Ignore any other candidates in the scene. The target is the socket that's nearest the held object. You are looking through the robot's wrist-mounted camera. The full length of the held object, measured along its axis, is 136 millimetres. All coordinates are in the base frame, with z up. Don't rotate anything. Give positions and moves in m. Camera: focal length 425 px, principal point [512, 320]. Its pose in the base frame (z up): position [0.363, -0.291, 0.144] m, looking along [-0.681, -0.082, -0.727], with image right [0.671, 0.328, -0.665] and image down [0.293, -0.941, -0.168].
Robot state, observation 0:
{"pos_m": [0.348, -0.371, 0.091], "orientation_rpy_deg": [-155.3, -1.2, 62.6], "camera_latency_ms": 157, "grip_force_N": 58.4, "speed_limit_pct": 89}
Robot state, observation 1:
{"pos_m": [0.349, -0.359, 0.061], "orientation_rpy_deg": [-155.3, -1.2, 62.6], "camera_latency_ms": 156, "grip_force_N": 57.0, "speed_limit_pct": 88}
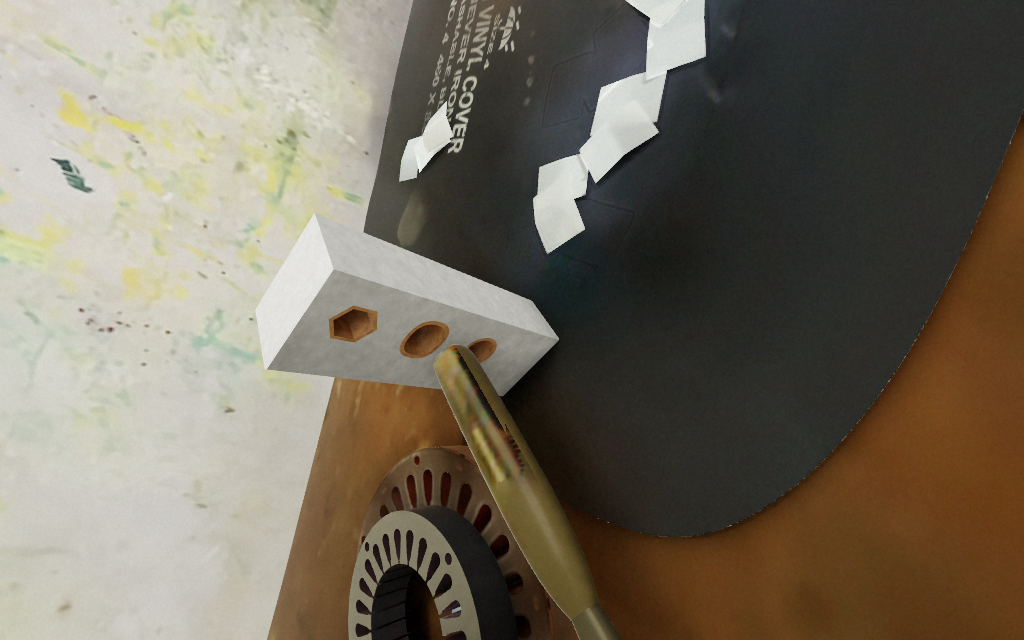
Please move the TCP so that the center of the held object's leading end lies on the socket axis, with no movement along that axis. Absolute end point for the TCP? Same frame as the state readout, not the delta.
[0.346, -0.364, 0.062]
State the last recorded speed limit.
88%
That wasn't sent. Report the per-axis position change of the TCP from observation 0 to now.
[0.001, 0.012, -0.030]
